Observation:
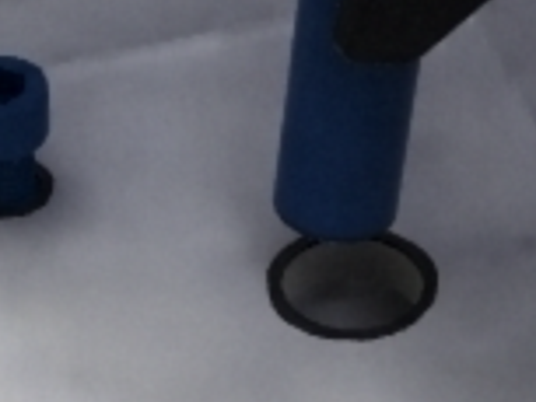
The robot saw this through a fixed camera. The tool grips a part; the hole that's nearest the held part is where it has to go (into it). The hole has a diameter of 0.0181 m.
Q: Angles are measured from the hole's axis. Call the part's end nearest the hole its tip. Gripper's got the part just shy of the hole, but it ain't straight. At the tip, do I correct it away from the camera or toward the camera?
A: Away
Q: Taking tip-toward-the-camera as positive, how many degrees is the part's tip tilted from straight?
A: 3 degrees
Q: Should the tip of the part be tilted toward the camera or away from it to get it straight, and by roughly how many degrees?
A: Away from the camera, 3°
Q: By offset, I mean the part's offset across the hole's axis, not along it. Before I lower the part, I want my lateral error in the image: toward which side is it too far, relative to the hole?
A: The left.
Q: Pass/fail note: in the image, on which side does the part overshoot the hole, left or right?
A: Left
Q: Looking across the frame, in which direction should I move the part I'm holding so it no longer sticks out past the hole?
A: To the right.
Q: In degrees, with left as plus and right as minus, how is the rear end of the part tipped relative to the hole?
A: -5°
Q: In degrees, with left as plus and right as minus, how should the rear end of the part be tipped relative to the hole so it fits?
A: +5°
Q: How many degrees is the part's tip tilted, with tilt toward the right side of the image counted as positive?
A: -5°
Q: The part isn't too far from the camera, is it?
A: Yes, it is.
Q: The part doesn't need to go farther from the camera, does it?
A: No, it doesn't.
